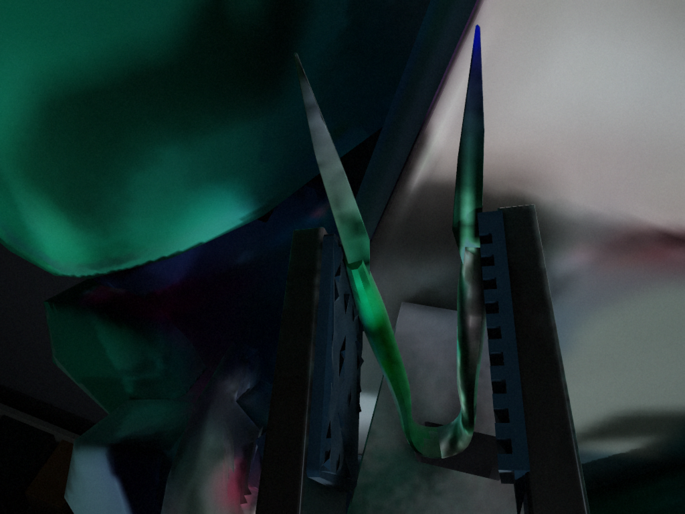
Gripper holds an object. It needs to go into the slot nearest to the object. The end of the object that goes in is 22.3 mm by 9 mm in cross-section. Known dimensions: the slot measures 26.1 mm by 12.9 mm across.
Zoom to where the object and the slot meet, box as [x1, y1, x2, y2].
[340, 234, 620, 514]
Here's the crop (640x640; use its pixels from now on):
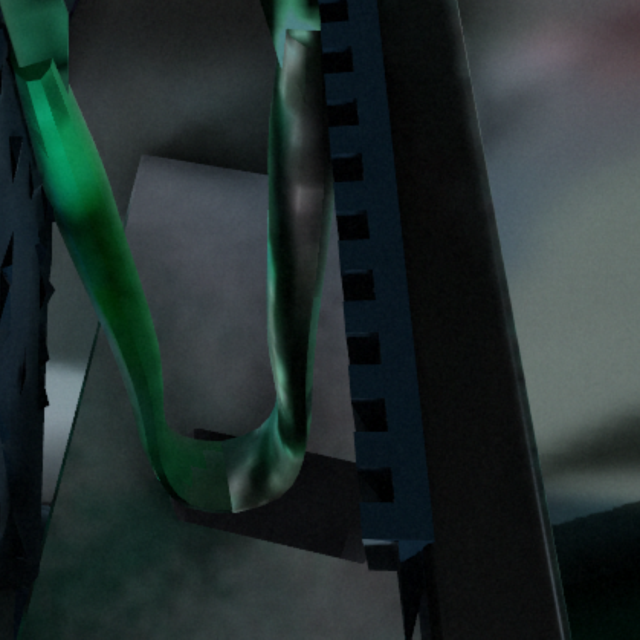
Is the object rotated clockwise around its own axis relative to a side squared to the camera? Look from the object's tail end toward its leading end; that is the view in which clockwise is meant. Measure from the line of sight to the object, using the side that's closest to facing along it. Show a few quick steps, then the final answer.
Across its leading end, its midline runs from (196, 485) to (263, 477)
Square to the camera, that would run from (196, 484) to (263, 478)
So it's rolled about 2° counterclockwise
Answer: No
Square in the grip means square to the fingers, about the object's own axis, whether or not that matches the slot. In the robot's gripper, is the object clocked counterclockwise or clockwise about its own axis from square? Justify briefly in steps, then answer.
Across its leading end, its midline runs from (196, 485) to (263, 477)
Square in the fingers, that would run from (196, 480) to (264, 482)
So it's rolled about 9° counterclockwise
Answer: Counterclockwise
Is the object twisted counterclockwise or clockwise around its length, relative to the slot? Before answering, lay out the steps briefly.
Across its leading end, its midline runs from (196, 485) to (263, 477)
Matched to the slot, that would run from (196, 476) to (264, 486)
So it's rolled about 17° counterclockwise
Answer: Counterclockwise
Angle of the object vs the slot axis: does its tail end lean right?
No
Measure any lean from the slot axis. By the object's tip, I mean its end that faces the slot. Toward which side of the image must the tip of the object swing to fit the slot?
Left
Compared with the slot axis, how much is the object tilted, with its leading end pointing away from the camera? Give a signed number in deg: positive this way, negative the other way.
3
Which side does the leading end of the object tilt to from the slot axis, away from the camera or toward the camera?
Away
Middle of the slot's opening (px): (275, 492)
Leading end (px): (230, 481)
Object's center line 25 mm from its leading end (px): (214, 372)
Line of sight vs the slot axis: 28 degrees
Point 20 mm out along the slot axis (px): (293, 406)
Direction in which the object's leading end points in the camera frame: [0.19, 0.72, 0.67]
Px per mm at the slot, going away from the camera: 7.5
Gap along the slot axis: 1.9 mm
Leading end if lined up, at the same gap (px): (276, 484)
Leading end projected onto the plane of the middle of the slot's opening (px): (228, 488)
